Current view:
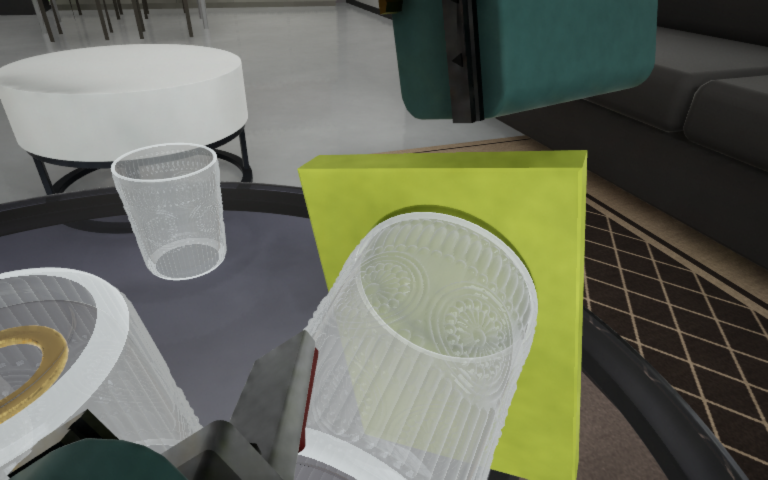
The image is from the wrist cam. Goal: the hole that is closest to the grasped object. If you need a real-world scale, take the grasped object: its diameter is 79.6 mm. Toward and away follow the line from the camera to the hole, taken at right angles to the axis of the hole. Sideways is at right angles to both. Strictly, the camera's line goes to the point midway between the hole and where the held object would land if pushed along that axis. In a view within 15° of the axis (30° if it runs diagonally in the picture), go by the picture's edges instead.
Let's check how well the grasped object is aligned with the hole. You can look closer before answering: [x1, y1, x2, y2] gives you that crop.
[220, 70, 630, 480]
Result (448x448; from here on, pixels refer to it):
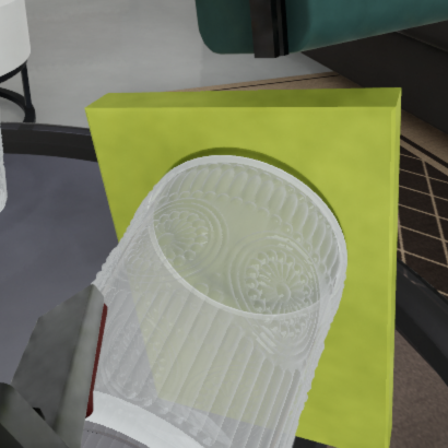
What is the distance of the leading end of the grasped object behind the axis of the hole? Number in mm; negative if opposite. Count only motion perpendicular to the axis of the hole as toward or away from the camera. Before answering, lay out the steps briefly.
Leading end at [241, 242], hole at [241, 240]
Gap along the axis ≈ 7.0 mm
Pushed straight in, it lands at [247, 232]
Its miss has a component of 9.2 px toward the viewer
Scale that way ≈ 1.95 px/mm
Offset = 9.2 / 1.95 = 4.7 mm
So: -4.7
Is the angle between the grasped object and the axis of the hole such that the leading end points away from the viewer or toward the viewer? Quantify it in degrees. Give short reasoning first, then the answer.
Leading end at [241, 242]
50 mm back along its center line: [193, 342]
If it were straight, that would be at [187, 332]
The difference has a component of 5.9 px away from the viewer
At about 2.07 px/mm, that's 5.9 / 2.07 = 2.9 mm
Its rear end leans asin(2.9 / 50) = 3° that way, so its leading end points toward the viewer
So: 3 degrees toward
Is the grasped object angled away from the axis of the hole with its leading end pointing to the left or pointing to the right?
left
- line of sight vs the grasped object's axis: 43 degrees
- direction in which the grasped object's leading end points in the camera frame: [0.38, -0.54, 0.75]
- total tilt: 5 degrees
